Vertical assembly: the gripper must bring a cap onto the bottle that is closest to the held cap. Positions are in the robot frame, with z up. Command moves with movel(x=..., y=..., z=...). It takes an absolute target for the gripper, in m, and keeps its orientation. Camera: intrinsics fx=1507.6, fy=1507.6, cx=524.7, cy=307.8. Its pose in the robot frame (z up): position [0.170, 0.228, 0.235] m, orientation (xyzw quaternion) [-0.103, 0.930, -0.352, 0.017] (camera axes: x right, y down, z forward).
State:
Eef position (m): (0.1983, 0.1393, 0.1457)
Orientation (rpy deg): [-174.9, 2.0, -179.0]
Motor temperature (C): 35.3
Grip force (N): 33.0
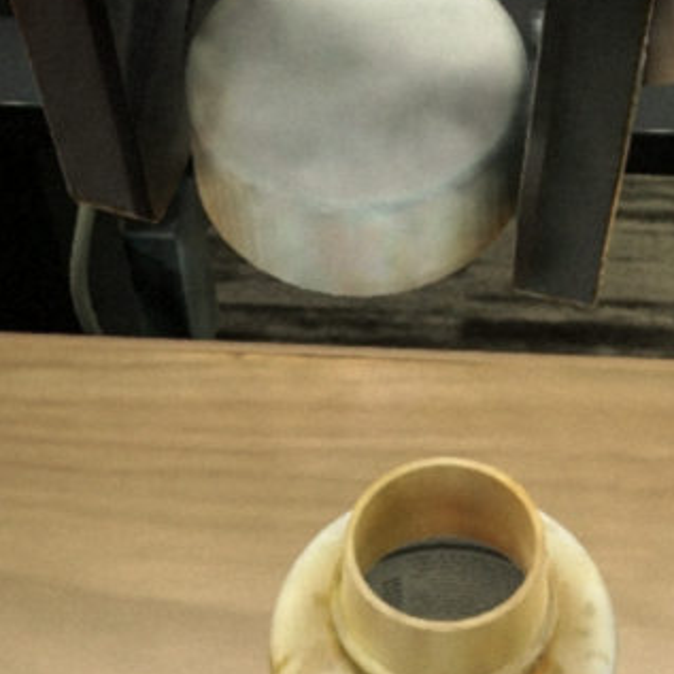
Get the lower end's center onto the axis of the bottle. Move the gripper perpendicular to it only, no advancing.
movel(x=0.1907, y=0.1410, z=0.1457)
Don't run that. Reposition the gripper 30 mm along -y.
movel(x=0.1983, y=0.1093, z=0.1457)
